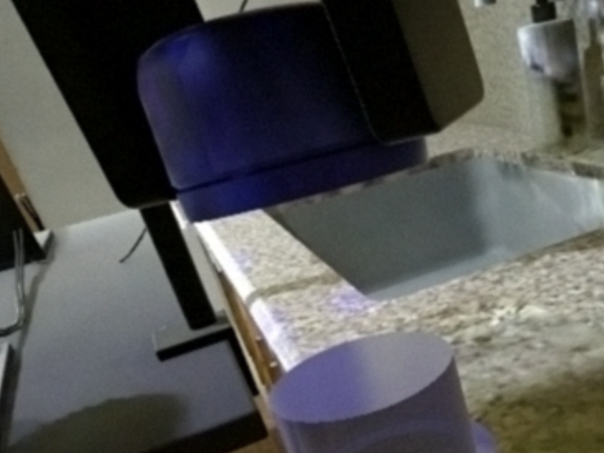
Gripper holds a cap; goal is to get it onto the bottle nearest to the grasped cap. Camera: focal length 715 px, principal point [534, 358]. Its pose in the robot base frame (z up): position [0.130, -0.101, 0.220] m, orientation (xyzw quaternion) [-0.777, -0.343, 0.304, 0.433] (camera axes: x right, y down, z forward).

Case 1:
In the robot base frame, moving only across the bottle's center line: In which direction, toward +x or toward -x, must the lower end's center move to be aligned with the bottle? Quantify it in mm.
1.6 mm +x
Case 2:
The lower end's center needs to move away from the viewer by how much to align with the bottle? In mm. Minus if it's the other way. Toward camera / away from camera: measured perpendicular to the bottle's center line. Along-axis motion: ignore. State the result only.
-2.0
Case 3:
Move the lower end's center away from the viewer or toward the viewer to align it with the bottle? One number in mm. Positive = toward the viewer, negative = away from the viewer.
2.0
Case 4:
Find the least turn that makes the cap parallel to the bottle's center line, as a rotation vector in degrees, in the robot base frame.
[1, 8, 0]
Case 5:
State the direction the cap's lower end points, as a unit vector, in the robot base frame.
[0.13, -0.02, -0.99]
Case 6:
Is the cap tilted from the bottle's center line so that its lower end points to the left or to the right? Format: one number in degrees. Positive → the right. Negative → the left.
1
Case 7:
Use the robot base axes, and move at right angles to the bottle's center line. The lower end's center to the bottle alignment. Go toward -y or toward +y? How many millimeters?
1.8 mm -y
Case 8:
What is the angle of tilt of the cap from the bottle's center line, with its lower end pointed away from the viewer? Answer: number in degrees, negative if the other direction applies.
-8
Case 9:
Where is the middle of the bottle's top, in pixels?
[361, 371]
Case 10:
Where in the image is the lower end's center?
[313, 190]
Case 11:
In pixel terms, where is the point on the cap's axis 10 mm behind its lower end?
[286, 109]
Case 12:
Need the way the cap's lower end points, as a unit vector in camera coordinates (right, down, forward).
[0.23, 0.92, 0.32]
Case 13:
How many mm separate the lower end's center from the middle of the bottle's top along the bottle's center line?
25.1 mm
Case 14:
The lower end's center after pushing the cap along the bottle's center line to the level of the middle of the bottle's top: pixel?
[368, 363]
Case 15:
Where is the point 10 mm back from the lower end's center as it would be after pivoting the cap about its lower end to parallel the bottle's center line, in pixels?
[288, 108]
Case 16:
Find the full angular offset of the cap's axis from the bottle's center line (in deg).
8
